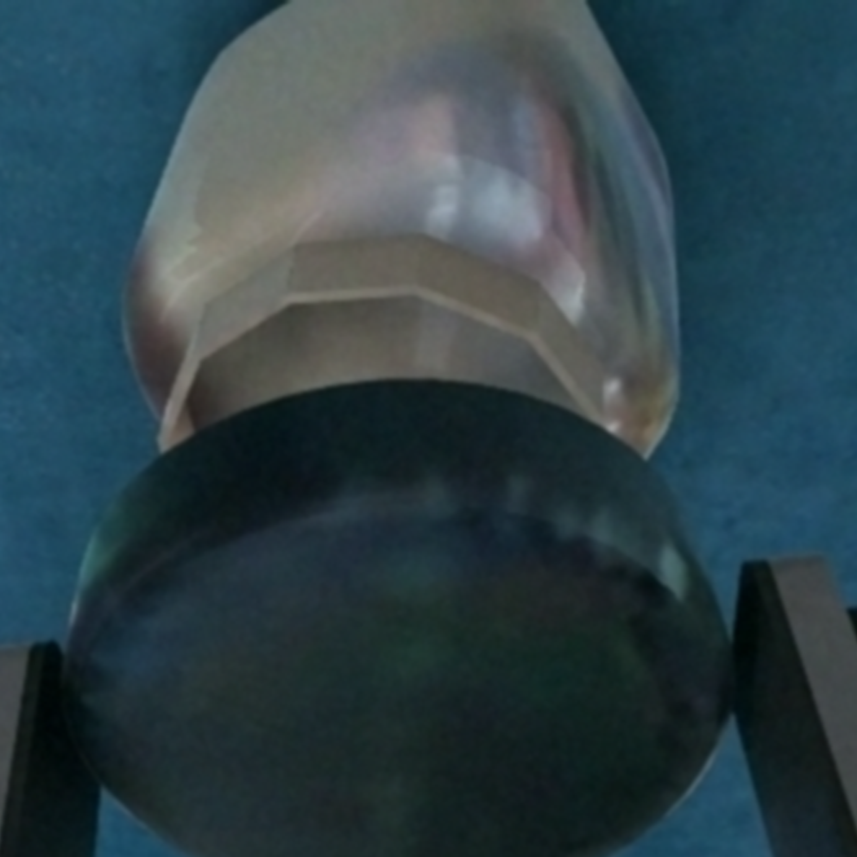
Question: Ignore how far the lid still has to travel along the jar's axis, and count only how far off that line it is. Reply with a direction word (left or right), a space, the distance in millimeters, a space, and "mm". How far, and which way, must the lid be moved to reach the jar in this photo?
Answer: left 3.7 mm
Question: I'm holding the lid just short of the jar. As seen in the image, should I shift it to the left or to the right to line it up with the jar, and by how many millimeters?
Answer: To the left, 3.7 mm
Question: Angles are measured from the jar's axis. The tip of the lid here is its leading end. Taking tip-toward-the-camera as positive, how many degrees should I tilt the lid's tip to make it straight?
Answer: 2 degrees
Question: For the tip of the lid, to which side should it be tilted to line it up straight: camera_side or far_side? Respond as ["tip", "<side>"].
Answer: ["tip", "camera_side"]
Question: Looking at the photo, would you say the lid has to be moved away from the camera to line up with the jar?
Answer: Yes
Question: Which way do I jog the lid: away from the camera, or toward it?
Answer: away
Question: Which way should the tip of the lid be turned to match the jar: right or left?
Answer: Right
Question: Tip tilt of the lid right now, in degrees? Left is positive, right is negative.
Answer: +7°
